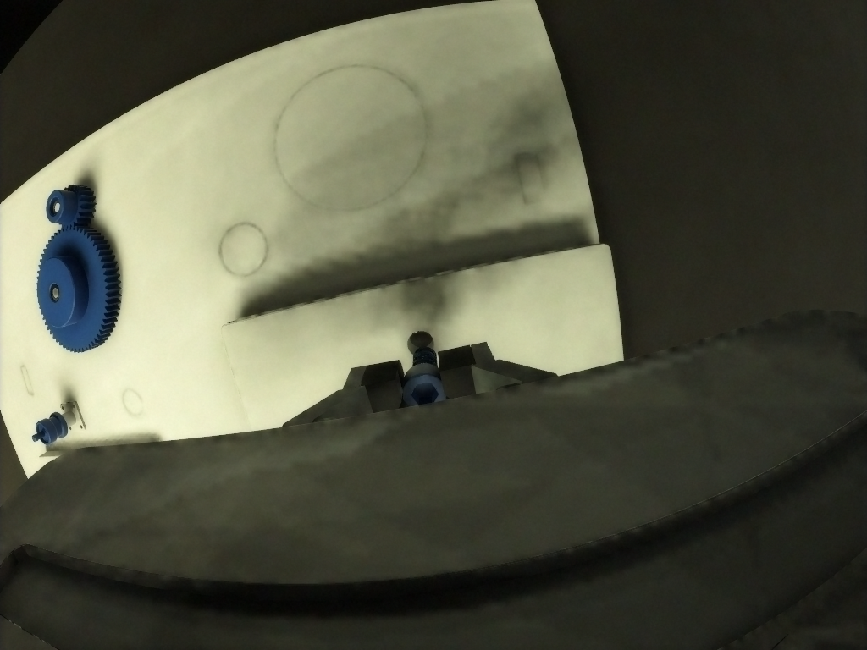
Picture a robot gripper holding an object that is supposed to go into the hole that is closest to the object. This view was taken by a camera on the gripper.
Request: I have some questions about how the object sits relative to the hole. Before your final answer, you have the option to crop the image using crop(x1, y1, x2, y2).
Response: crop(380, 320, 480, 420)
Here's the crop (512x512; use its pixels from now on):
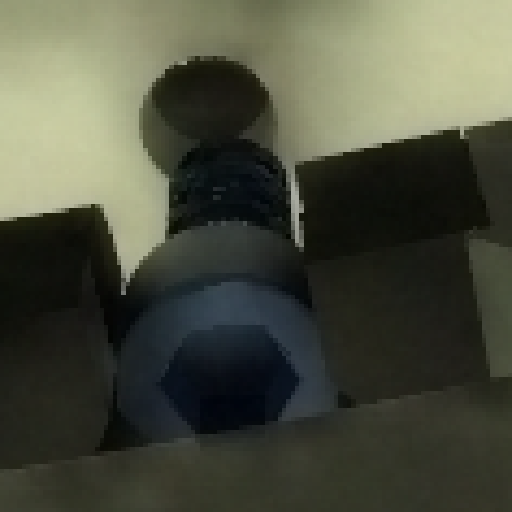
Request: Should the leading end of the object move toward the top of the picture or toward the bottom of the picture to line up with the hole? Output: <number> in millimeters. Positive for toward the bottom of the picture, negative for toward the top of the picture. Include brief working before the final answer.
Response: Leading end at [229, 191], hole at [207, 123]
Gap along the axis ≈ 3.6 mm
Pushed straight in, it lands at [230, 177]
Its miss has a component of 54.0 px toward the bottom of the picture
Scale that way ≈ 14.12 px/mm
Offset = 54.0 / 14.12 = 3.8 mm
=> -3.8
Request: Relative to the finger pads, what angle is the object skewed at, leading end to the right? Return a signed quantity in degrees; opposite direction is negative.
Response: 1
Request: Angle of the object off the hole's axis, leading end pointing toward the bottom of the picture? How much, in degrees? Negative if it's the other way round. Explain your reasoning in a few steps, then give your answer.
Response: Leading end at [229, 191]
20 mm back along its center line: [226, 318]
If it were straight, that would be at [228, 278]
The difference has a component of 40.7 px toward the bottom of the picture
At about 16.36 px/mm, that's 40.7 / 16.36 = 2.5 mm
Its rear end leans asin(2.5 / 20) = 7° that way, so its leading end points toward the top of the picture
=> -7
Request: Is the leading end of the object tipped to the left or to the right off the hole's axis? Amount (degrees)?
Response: 0°
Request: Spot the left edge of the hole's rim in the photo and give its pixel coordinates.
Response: [141, 124]
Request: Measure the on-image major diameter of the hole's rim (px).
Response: 132 px
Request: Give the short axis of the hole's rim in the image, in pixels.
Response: 128 px
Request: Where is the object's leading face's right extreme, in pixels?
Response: [291, 190]
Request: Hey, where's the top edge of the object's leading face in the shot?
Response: [229, 133]
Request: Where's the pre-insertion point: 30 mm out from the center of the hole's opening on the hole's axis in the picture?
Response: [200, 246]
